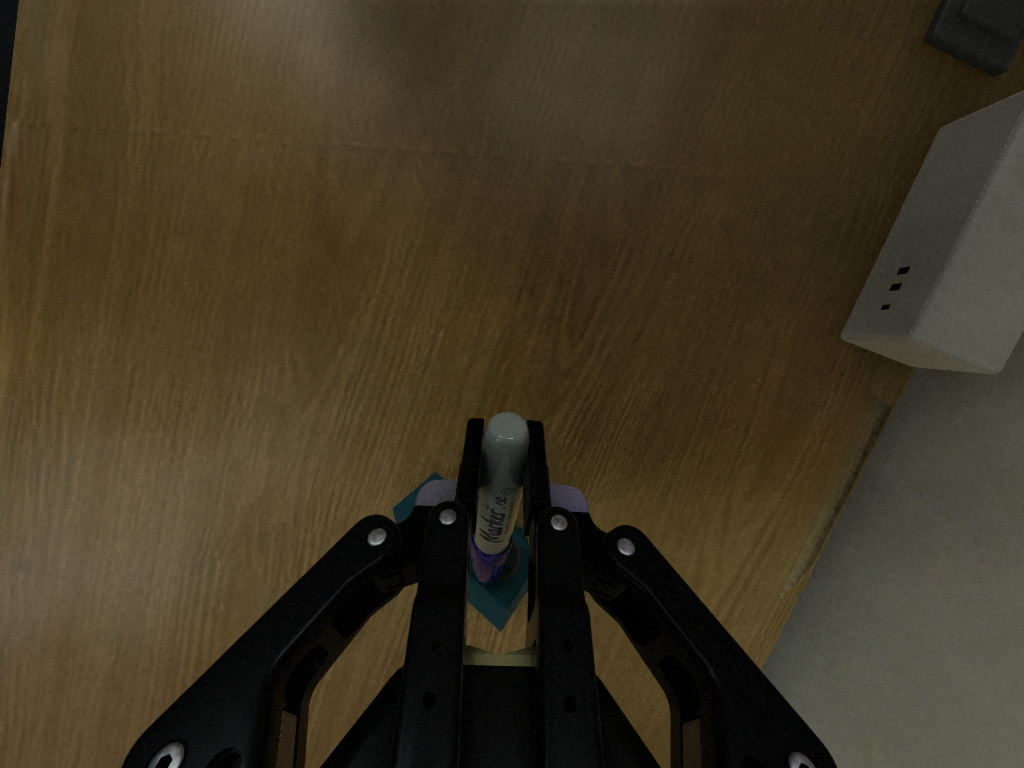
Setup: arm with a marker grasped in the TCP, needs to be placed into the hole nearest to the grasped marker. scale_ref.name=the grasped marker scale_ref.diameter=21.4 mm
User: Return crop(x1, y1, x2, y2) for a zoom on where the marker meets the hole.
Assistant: crop(390, 450, 580, 640)
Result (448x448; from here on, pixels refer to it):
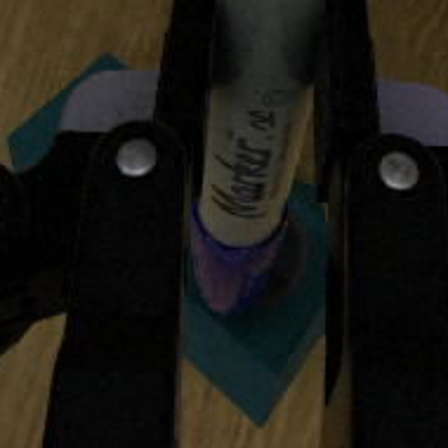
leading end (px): [229, 282]
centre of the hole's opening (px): [255, 248]
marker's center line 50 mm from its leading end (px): [242, 190]
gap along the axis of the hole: 0.009 m
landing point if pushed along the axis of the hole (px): [227, 296]
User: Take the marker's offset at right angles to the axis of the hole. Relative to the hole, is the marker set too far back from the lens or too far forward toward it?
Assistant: Too far forward toward the lens, 14 mm.
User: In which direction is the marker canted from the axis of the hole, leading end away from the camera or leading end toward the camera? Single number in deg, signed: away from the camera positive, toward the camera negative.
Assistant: 1.9
